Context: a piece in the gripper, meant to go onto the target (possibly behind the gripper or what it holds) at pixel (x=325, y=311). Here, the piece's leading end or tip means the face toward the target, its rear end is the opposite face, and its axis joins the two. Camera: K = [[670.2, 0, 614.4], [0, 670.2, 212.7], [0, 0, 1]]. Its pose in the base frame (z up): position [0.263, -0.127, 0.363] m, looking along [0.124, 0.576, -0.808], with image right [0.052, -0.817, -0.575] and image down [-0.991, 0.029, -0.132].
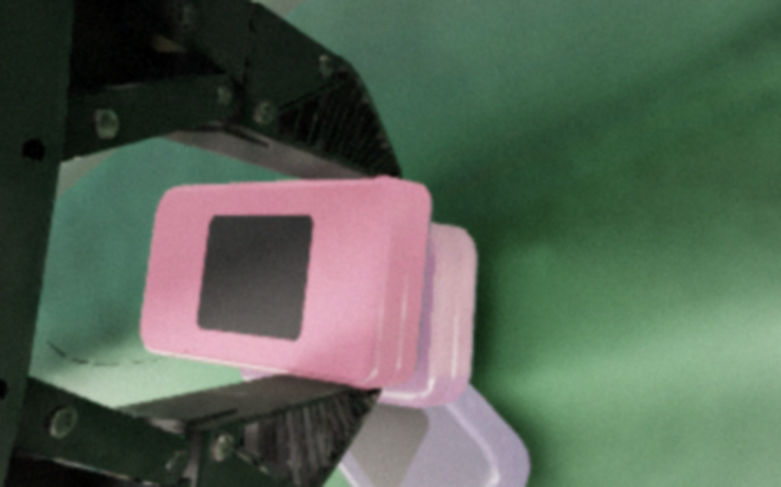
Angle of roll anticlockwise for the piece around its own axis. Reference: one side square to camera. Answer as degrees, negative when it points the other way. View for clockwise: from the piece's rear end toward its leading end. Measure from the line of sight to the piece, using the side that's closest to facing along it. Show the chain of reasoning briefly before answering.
Across its leading end, its midline runs from x=289, y=362 to x=308, y=193
Square to the camera, that would run from x=289, y=362 to x=308, y=193
So it's rolled about 0°
Answer: 0

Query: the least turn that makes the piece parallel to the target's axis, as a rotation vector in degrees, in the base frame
[-7, 0, 0]

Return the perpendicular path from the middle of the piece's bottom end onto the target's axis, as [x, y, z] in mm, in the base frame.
[-10.6, 7.7, 0.0]

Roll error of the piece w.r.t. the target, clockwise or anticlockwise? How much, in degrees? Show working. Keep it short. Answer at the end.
Across its leading end, its midline runs from x=289, y=362 to x=308, y=193
Matched to the target, that would run from x=291, y=362 to x=306, y=193
So it's rolled about 2° clockwise
Answer: Clockwise, 2 degrees

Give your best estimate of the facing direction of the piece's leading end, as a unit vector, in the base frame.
[0.00, 0.12, -0.99]

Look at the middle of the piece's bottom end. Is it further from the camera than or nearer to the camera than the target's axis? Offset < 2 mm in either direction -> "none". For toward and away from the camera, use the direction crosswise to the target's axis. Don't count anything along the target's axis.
Nearer

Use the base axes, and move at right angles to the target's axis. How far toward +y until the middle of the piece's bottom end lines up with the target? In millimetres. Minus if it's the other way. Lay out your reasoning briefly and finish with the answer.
Move toward the bottom of the picture ≈ 10.5 mm, along [-1.00, -0.02, 0.00]
Move further from the camera ≈ 7.9 mm, along [-0.02, 1.00, 0.00]
y: 10.5 × -0.02 + 7.9 × 1.0 = 7.7 mm
Answer: 7.7

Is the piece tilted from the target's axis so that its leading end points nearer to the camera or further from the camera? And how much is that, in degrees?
Further, 7 degrees

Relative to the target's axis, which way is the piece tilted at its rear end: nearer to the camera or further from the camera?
Nearer

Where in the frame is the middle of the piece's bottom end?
x=299, y=276

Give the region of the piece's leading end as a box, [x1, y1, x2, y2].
[188, 189, 437, 382]

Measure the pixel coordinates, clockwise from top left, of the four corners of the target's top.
x=250, y=237, x=440, y=221, x=429, y=412, x=235, y=381

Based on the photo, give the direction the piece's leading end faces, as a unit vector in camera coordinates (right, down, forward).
[0.47, 0.13, 0.87]

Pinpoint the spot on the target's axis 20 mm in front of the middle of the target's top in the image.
x=265, y=310

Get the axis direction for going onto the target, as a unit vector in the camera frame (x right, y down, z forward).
[0.57, 0.13, 0.81]

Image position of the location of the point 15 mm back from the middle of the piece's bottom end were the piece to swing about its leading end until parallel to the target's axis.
x=249, y=274

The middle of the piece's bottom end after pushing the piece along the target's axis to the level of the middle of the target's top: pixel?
x=342, y=279

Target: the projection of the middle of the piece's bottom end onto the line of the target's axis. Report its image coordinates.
x=282, y=310
